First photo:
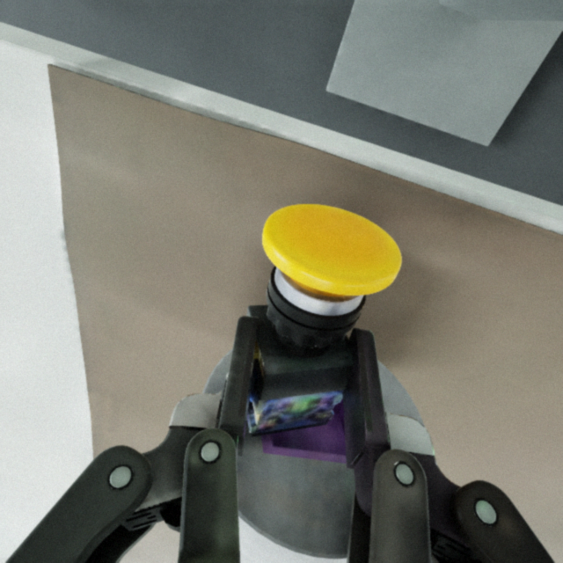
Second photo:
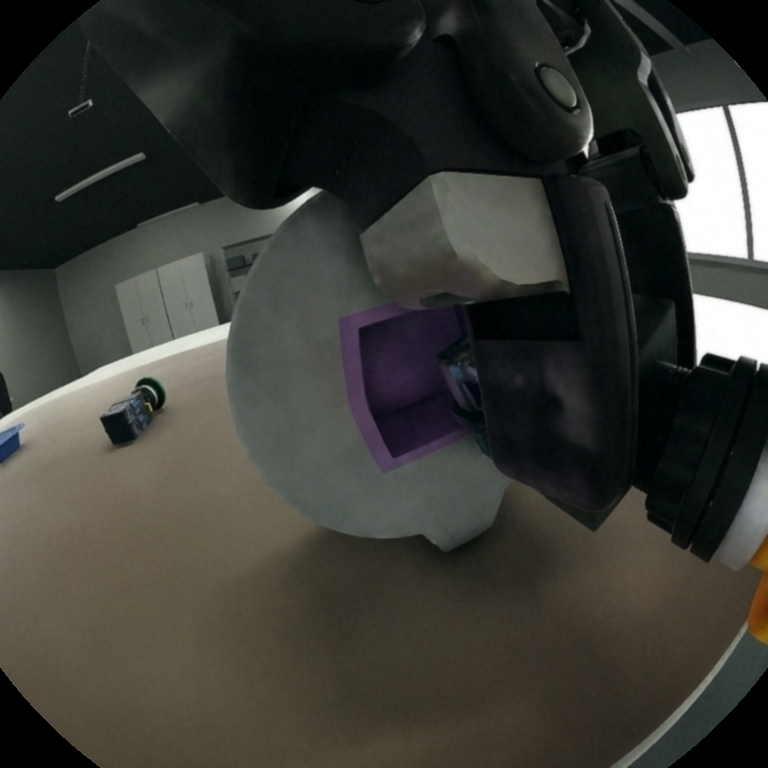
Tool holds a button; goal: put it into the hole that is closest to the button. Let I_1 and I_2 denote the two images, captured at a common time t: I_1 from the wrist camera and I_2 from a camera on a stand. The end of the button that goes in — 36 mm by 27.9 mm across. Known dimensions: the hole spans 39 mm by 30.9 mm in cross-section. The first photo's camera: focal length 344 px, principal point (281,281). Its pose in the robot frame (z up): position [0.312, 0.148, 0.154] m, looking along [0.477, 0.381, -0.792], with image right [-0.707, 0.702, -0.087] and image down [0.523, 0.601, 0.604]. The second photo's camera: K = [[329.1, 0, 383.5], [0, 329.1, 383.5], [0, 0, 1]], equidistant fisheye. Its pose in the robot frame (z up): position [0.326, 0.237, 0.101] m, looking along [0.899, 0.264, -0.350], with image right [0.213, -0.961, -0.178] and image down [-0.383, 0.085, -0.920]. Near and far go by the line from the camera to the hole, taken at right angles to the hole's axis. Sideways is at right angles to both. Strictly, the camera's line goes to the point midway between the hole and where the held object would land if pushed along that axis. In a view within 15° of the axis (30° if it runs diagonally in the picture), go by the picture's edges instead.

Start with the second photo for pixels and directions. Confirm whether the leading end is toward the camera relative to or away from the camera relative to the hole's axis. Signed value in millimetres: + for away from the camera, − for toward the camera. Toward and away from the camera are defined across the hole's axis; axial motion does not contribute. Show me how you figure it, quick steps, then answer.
The second photo: leading end at (502,368), hole at (447,372)
The first photo: leading end at (281,397), hole at (317,413)
Let g be the gap along the axis, d the offset away from the second photo's camera, and s the offset downward in the second photo
s ≈ -5.7 mm
In the second photo it looks 12.2 mm out along the axis: 0.58 g + 0.81 d + 0.05 s = 12.2
In the first photo it looks -15.3 mm across the axis (right is positive): -0.98 d + 0.19 s = -15.3
Solving: g = 1.3 mm, d = 14.5 mm
So: +14.5

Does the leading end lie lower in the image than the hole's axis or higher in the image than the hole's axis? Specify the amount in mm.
Higher, 5.7 mm

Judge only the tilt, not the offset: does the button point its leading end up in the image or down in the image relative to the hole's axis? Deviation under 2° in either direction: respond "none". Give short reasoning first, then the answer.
Leading end at (502,368)
50 mm back along its center line: (700,445)
If it were straight, that would be at (699,448)
The difference has a component of 2.5 px up in the image
At about 6.63 px/mm, that's 2.5 / 6.63 = 0.4 mm
Its rear end leans asin(0.4 / 50) = 0° that way
So: none

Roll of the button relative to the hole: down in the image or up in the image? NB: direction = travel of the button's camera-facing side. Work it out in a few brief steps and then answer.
Across its leading end, its midline runs from (450,411) to (545,331)
Matched to the hole, that would run from (444,393) to (548,348)
So it's rolled about 17° down in the image
So: Down

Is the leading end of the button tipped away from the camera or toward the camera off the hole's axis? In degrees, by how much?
0°

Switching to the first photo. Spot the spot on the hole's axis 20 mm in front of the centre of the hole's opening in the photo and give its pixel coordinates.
(331,383)

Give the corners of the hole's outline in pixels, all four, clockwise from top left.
(271,374), (358,387), (370,458), (266,445)

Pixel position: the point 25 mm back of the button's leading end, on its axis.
(294,358)

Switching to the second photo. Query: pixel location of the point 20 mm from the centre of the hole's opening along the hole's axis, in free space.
(506,399)

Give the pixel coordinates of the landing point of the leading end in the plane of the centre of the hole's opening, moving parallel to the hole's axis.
(499,367)

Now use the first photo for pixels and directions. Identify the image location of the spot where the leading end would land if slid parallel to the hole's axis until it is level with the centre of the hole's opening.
(280,399)
